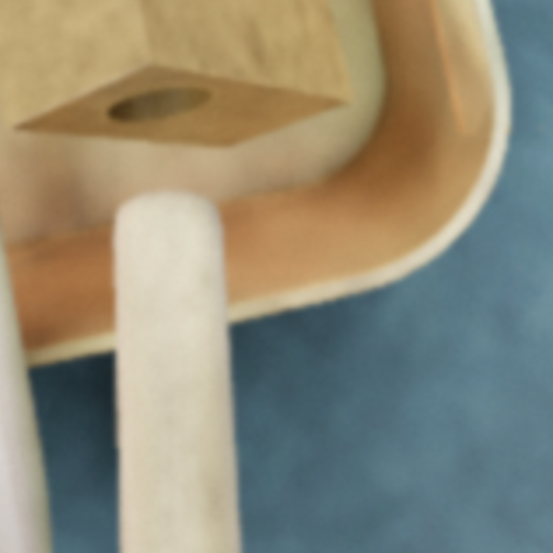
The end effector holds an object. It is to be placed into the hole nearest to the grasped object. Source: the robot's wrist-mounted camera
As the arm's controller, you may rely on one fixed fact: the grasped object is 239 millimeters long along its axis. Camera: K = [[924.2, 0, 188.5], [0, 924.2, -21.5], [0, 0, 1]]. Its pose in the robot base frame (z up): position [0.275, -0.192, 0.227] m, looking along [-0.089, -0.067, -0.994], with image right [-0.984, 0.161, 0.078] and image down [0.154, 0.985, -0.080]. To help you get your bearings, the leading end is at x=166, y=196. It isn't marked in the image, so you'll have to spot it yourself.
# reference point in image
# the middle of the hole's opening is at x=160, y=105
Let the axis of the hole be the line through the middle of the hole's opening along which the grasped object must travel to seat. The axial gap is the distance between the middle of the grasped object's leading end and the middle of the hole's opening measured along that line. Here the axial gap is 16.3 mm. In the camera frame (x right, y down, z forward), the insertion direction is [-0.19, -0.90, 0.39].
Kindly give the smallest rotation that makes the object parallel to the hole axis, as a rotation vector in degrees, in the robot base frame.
[0, -3, 8]
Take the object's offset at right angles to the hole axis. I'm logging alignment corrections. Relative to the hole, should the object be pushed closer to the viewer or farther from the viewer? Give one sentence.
It should be pushed farther from the viewer.
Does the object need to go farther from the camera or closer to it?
Farther from the camera, by 10 mm.
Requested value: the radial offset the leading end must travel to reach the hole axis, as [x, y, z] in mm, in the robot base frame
[-1.9, 3.1, -9.1]
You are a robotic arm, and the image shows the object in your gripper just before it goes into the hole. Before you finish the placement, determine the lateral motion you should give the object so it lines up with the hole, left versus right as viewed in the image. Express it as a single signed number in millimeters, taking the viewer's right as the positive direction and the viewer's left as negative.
+2 mm
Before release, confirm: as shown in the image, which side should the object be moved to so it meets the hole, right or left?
Right
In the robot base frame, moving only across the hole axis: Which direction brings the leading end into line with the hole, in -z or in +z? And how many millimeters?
9 mm -z
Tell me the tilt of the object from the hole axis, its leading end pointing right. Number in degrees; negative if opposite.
+9
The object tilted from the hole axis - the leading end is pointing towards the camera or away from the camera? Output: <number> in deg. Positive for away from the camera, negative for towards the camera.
0
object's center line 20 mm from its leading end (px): x=171, y=344
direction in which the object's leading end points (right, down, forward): [-0.04, -0.92, 0.39]
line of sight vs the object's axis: 80°
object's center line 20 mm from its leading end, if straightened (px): x=193, y=341
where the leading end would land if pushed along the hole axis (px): x=147, y=90
